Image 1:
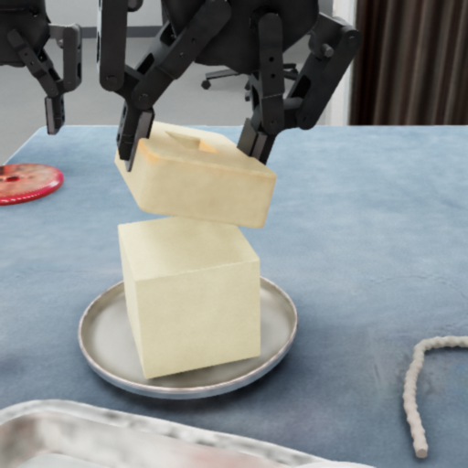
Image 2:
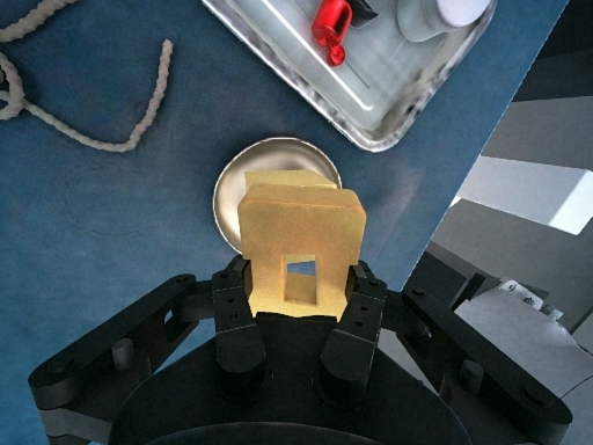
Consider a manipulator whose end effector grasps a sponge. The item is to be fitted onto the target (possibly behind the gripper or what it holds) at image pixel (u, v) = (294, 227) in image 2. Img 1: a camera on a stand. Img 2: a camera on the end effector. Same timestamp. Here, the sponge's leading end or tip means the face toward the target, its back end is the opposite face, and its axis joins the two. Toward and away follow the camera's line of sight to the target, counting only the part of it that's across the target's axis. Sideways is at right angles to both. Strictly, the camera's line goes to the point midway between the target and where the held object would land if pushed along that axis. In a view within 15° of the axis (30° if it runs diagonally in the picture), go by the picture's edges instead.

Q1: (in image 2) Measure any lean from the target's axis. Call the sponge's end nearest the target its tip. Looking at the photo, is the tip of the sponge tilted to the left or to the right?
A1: To the right.
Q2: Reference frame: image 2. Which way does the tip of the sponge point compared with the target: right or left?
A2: Right
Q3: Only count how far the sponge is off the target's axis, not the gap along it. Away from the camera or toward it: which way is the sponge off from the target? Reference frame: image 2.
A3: away
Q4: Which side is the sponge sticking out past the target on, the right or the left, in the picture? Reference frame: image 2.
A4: left
